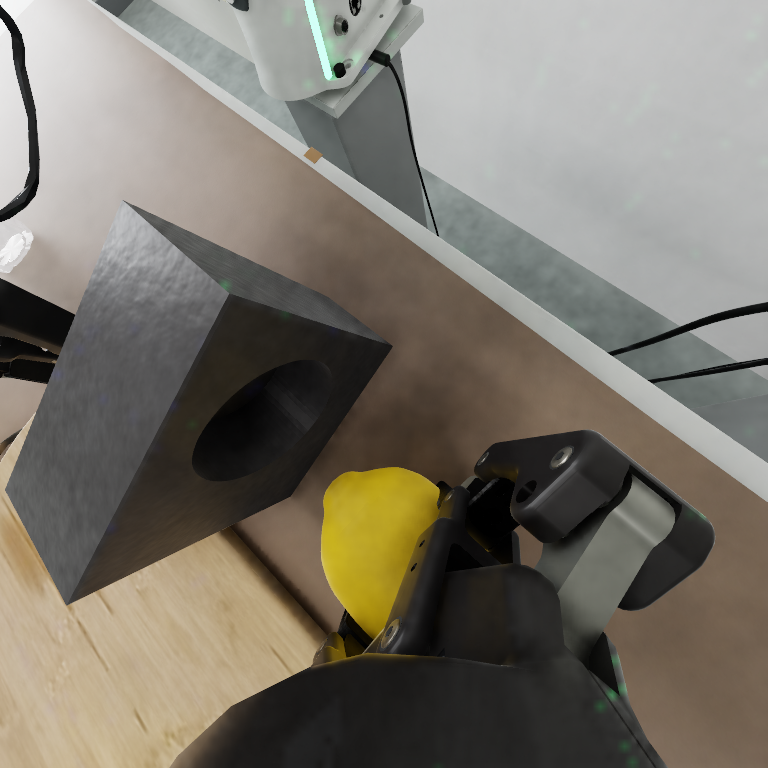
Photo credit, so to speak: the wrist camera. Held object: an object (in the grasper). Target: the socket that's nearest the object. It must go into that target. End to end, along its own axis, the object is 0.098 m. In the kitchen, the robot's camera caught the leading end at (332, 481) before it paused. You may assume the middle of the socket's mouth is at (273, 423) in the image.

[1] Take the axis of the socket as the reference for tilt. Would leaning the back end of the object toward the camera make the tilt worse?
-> No
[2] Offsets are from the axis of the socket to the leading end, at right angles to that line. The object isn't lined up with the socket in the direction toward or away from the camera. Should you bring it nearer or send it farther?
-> Nearer
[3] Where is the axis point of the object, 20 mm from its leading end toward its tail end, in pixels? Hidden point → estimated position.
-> (363, 512)
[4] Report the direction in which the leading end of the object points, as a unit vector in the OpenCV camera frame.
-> [-0.72, -0.67, 0.15]
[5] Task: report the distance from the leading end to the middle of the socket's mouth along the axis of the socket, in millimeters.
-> 30.4
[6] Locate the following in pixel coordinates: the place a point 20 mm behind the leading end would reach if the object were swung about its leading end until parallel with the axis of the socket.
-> (363, 512)
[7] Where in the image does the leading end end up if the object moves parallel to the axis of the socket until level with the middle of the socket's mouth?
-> (290, 438)
